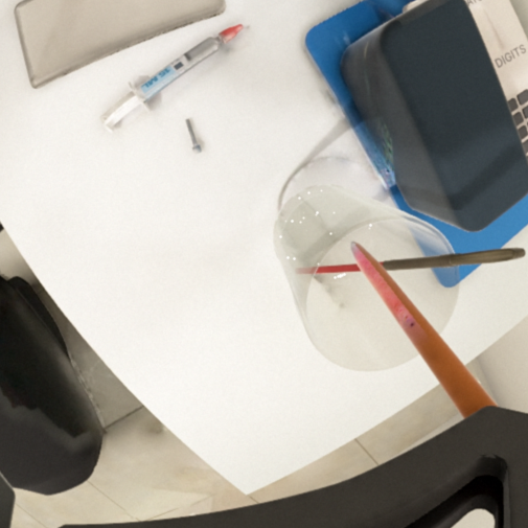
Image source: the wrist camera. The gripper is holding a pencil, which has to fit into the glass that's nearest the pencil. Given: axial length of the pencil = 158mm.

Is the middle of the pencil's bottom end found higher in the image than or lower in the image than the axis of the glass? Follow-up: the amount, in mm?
Higher, 30 mm
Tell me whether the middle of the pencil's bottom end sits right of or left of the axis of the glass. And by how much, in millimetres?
Left, 18 mm
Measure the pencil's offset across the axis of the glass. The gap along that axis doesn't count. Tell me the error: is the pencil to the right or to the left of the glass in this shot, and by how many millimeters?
To the left, 18 millimeters
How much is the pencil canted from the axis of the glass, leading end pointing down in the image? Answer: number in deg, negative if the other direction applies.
-3
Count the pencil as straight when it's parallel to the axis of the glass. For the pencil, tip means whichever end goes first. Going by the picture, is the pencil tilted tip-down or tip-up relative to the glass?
tip-up
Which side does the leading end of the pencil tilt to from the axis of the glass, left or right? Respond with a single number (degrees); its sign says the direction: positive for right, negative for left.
4
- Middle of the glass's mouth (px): [387, 299]
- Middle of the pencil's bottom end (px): [352, 243]
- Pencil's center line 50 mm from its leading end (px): [389, 291]
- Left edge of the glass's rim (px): [306, 308]
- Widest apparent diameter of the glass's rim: 162 px
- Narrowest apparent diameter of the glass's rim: 135 px
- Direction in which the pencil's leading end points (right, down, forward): [-0.17, -0.23, 0.96]
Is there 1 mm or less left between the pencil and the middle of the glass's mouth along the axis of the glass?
Yes
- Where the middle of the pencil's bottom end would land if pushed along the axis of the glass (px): [352, 243]
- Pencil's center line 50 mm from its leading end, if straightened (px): [398, 283]
